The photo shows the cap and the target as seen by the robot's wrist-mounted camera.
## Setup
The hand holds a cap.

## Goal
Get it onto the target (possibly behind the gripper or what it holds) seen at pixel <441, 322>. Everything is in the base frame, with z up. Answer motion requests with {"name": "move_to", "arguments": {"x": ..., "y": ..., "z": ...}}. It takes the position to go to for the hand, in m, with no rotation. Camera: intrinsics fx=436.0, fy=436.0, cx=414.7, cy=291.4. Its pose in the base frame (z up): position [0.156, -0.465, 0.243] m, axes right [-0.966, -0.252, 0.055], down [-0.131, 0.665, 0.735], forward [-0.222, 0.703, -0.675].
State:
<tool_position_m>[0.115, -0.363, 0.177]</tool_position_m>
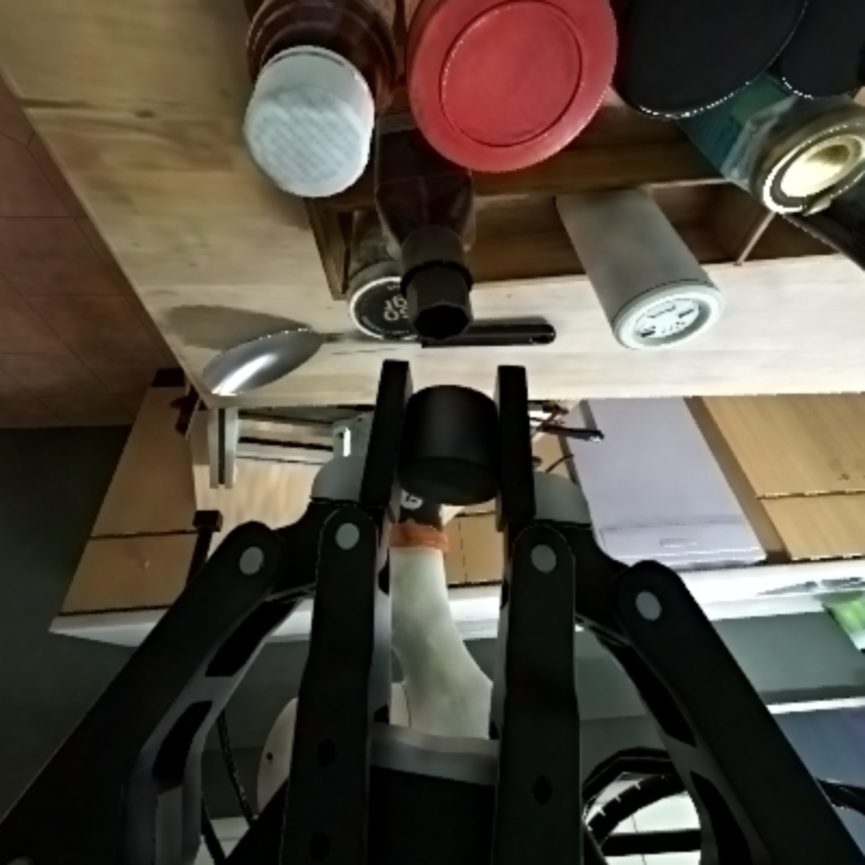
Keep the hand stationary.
{"name": "move_to", "arguments": {"x": 0.115, "y": -0.363, "z": 0.177}}
